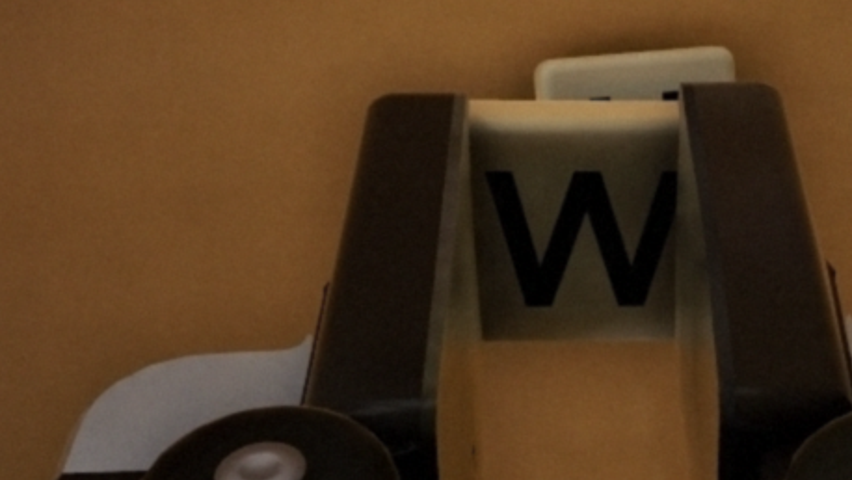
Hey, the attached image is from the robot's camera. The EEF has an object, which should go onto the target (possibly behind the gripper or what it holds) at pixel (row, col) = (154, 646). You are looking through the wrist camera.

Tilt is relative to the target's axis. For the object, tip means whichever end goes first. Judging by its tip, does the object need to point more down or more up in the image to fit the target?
down
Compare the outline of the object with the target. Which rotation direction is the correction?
Counterclockwise
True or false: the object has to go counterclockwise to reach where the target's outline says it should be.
True.
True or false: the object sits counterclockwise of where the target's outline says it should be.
False.
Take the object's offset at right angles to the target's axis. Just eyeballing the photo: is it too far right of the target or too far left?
It's too far left.
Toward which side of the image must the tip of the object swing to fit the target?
Left
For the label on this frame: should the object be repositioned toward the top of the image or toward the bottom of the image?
Top
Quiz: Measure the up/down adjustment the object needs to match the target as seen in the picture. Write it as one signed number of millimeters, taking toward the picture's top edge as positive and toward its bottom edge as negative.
+1.4 mm
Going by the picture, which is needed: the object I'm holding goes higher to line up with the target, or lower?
higher
